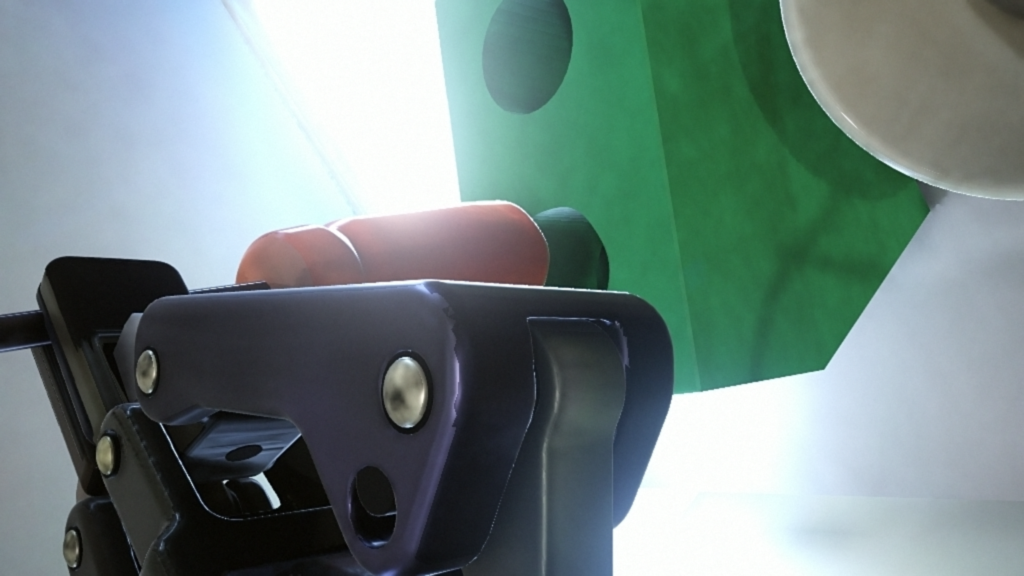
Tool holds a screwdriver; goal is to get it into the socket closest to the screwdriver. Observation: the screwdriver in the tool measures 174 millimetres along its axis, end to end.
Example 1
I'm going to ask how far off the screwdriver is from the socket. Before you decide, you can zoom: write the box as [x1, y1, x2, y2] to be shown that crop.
[70, 0, 640, 570]
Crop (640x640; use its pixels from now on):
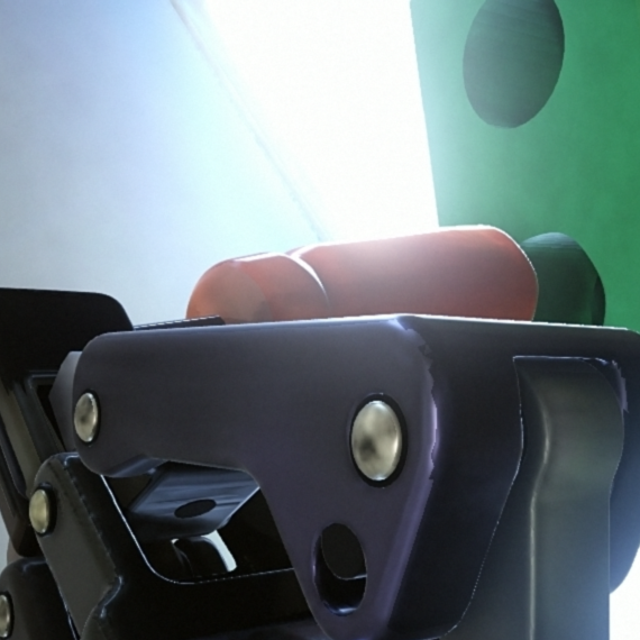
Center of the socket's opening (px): (546, 308)
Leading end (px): (489, 290)
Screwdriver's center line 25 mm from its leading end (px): (427, 300)

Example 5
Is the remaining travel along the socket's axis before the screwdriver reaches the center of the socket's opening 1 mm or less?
No
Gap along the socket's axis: 10.7 mm
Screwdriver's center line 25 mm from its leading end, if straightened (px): (410, 291)
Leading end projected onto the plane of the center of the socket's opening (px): (519, 290)
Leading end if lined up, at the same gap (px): (516, 309)

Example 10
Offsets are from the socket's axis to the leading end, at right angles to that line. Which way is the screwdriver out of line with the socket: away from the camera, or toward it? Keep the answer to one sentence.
It is out of line away from the camera.

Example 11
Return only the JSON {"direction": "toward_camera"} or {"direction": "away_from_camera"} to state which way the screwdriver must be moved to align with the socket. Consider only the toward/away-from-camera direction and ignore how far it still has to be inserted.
{"direction": "toward_camera"}

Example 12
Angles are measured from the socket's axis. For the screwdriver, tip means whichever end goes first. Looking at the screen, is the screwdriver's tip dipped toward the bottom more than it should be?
No

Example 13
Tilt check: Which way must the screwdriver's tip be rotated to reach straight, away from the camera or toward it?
The tip must be rotated 12° toward the camera.

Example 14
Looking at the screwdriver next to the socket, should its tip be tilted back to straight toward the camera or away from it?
Its tip should be tilted back toward the camera.
